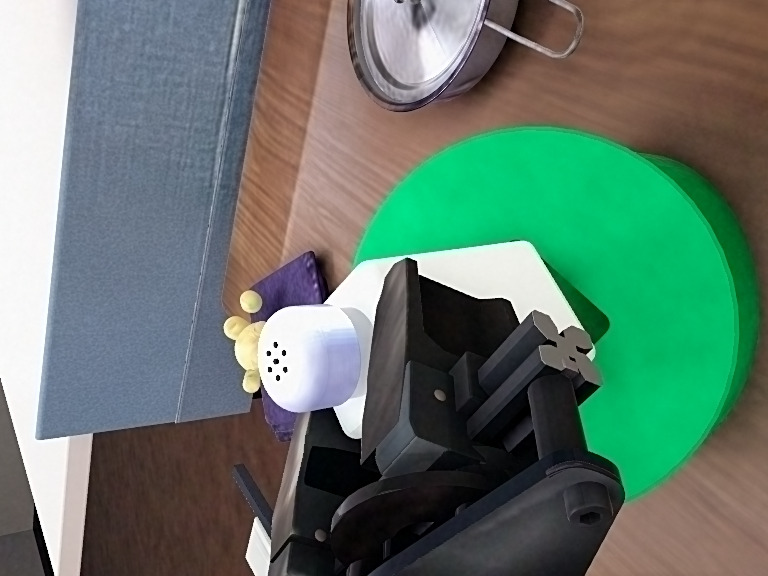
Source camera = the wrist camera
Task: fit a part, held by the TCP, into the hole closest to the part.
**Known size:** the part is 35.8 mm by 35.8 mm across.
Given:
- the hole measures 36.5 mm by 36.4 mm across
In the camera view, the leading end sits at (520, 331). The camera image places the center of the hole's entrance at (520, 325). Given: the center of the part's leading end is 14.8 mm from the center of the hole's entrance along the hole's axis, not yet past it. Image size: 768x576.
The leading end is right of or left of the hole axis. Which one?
right
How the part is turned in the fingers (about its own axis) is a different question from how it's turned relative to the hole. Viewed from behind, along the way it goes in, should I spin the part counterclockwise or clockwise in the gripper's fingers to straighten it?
counterclockwise
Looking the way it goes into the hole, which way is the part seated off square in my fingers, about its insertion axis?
Clockwise
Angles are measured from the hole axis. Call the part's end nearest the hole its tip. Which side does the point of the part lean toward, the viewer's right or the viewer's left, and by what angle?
The viewer's right, 25°
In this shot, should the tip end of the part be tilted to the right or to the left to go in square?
It should be tilted to the left.
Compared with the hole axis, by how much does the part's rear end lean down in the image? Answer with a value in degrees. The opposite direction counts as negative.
0
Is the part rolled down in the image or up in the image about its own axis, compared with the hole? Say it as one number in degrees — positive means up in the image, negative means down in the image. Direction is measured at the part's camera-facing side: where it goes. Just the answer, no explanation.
-11
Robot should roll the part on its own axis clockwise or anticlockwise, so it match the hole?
anticlockwise
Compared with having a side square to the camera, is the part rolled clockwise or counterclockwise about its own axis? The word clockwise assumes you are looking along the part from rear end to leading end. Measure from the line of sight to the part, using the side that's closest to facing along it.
counterclockwise
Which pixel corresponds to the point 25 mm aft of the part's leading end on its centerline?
(455, 339)
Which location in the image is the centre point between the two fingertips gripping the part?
(396, 341)
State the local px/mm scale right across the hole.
3.5
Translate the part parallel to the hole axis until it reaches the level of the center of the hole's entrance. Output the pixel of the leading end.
(532, 325)
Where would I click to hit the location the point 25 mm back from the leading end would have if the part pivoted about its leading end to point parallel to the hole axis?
(496, 343)
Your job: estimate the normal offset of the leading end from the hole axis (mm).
4
